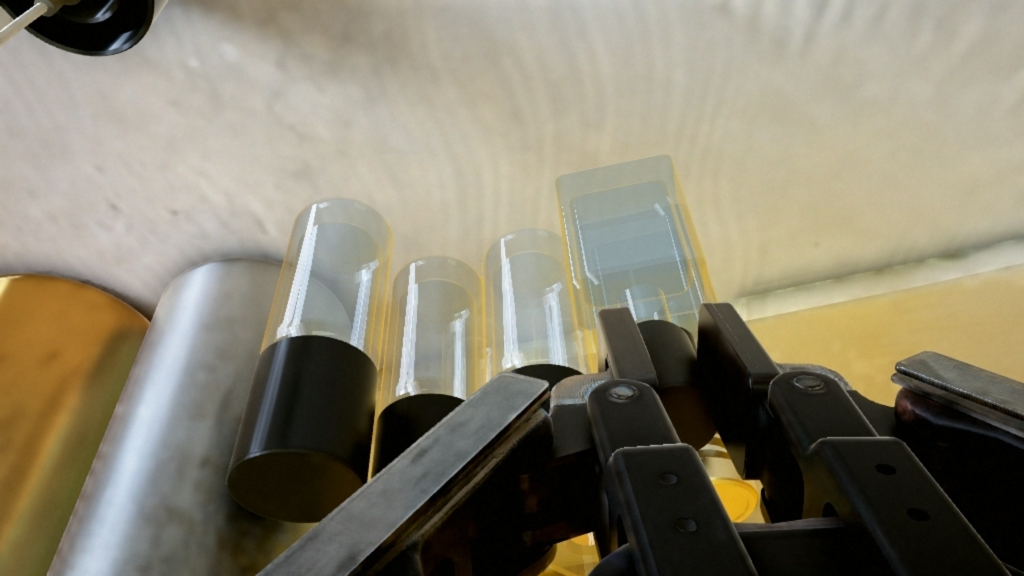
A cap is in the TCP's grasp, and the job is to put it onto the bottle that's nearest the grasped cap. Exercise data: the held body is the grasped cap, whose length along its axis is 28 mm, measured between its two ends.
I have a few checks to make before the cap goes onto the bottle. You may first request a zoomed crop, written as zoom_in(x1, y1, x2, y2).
zoom_in(530, 220, 790, 480)
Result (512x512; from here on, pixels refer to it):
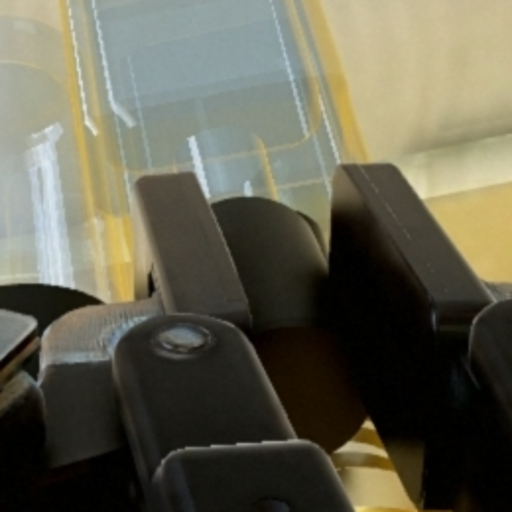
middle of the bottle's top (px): (233, 223)
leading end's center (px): (240, 264)
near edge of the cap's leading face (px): (224, 199)
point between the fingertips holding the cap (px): (260, 245)
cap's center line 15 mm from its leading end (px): (264, 333)
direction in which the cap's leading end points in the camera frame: [-0.02, -0.45, 0.89]
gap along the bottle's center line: 8.8 mm
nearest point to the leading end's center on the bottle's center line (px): (245, 276)
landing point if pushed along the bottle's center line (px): (228, 211)
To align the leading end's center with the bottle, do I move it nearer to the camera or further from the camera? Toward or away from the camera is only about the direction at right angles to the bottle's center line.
further
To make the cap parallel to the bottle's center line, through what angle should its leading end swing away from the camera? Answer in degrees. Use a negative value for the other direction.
-17
